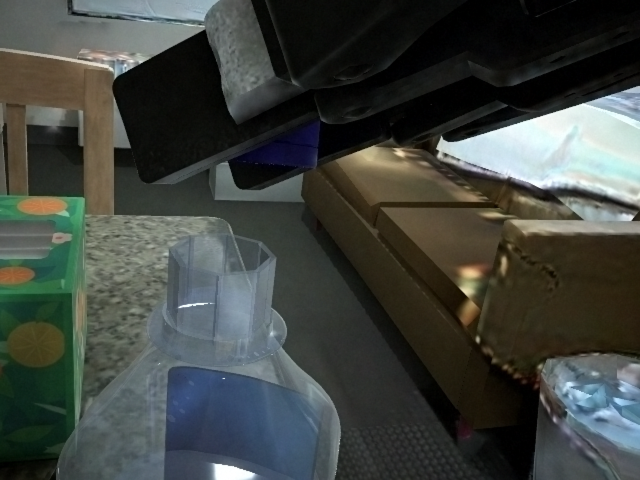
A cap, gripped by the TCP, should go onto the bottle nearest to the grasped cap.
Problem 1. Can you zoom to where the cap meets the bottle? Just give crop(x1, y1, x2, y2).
crop(100, 80, 400, 380)
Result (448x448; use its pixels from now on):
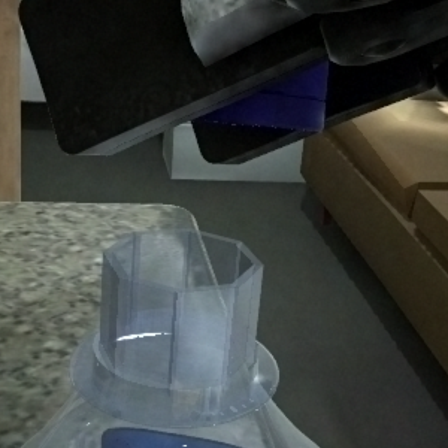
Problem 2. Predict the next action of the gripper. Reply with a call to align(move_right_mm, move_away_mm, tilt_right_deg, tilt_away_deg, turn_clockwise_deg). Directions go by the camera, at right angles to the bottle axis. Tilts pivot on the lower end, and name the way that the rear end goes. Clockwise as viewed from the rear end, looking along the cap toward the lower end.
align(-3.3, 4.0, 0, -17, 0)
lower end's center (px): [217, 122]
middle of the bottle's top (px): [184, 258]
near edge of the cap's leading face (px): [219, 121]
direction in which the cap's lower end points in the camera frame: [-0.09, 0.99, 0.10]
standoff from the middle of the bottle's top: 22.7 mm
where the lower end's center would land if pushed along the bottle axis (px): [205, 271]
